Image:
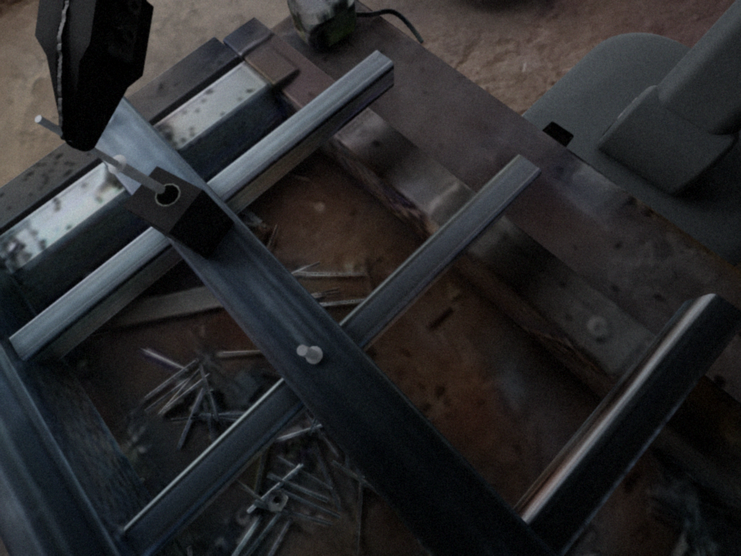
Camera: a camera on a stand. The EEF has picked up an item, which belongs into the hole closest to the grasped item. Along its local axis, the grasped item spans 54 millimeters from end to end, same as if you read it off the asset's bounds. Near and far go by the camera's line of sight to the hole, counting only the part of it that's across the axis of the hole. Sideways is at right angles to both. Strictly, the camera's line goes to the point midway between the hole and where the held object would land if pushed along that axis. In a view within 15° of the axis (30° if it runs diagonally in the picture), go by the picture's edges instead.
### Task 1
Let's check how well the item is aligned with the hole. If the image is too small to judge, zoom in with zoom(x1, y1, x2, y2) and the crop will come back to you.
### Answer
zoom(90, 130, 190, 230)
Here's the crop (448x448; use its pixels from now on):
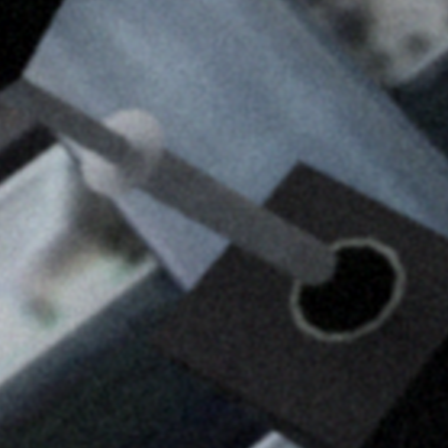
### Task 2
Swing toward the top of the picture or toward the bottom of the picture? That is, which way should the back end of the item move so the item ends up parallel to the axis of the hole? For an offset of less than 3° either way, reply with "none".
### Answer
up
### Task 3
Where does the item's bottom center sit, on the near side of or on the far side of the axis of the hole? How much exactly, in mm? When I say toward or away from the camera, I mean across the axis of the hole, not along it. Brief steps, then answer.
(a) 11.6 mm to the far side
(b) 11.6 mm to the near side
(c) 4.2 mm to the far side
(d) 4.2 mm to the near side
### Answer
Bottom at [317, 265], hole at [347, 289]
Gap along the axis ≈ 0.9 mm
Pushed straight in, it lands at [322, 269]
Its miss has a component of 30.9 px to the far side
Scale that way ≈ 7.41 px/mm
Offset = 30.9 / 7.41 = 4.2 mm
Final answer: c
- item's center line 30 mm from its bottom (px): [65, 119]
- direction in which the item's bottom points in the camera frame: [0.17, 0.19, 0.97]
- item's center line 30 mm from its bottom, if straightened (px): [105, 83]
